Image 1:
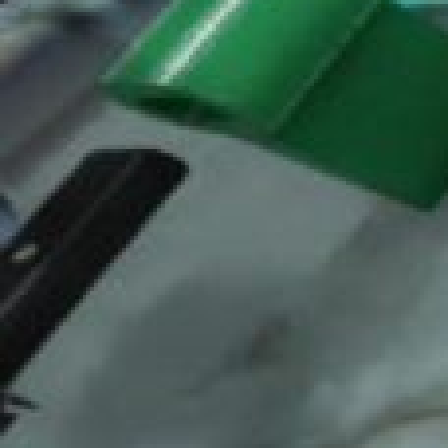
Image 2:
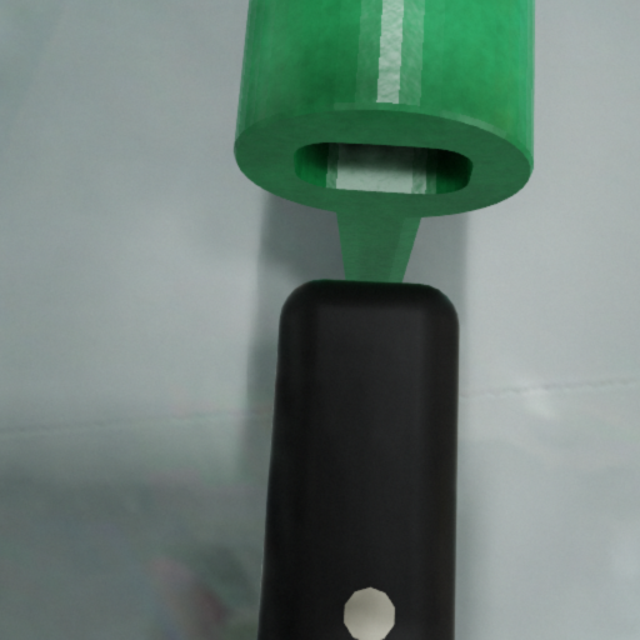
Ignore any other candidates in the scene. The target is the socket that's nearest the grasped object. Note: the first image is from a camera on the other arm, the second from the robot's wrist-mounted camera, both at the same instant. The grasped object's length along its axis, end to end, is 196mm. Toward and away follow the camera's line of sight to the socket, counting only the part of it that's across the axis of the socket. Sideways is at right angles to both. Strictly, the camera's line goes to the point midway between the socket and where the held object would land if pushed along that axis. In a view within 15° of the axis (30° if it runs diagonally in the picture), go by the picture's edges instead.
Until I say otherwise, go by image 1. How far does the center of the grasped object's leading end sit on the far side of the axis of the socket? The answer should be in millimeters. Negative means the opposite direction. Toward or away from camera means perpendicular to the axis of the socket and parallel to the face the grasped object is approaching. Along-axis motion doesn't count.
0.5
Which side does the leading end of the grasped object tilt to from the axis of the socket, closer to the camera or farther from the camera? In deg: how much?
1° farther
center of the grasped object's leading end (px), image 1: (147, 153)
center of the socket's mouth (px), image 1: (186, 110)
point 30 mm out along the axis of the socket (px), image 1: (94, 216)
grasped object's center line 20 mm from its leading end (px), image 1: (84, 225)
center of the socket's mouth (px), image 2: (382, 169)
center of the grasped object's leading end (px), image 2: (370, 289)
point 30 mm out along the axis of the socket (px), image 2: (365, 474)
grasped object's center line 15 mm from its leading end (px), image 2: (363, 445)
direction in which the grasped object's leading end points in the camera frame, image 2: [0.05, -0.92, 0.38]
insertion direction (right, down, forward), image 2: [0.06, -0.93, 0.37]
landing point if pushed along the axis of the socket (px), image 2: (377, 169)
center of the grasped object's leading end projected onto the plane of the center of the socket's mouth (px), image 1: (184, 110)
